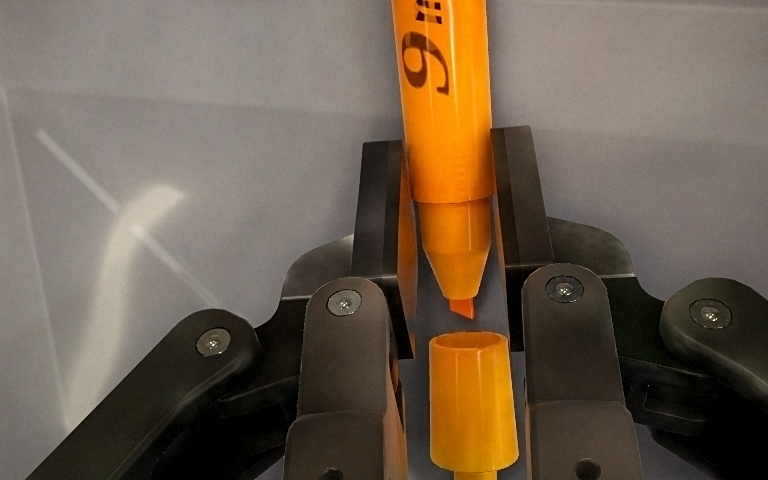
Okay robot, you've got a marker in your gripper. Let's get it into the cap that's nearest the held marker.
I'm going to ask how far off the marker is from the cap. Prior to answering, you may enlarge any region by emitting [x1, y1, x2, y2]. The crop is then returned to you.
[340, 150, 570, 380]
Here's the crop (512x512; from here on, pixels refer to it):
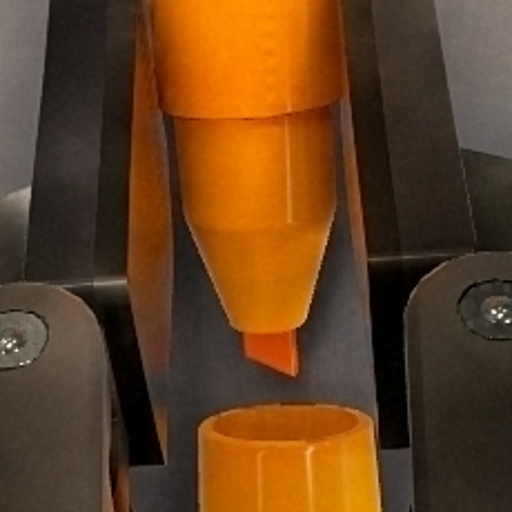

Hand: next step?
Swing the marker's back end 9° to the far side, pivoting on its leading end. Move the marker 1.9 mm to the near side. Then push it straight in.

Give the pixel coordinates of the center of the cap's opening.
(285, 422)

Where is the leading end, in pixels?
(278, 373)

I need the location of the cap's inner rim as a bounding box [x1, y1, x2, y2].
[211, 405, 358, 441]

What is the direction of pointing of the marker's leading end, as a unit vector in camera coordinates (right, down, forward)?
[0.10, 0.96, 0.25]

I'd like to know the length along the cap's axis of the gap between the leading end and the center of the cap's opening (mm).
4.2

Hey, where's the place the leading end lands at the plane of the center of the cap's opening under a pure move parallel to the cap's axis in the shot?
(280, 418)

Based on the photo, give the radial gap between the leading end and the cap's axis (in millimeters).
2.0
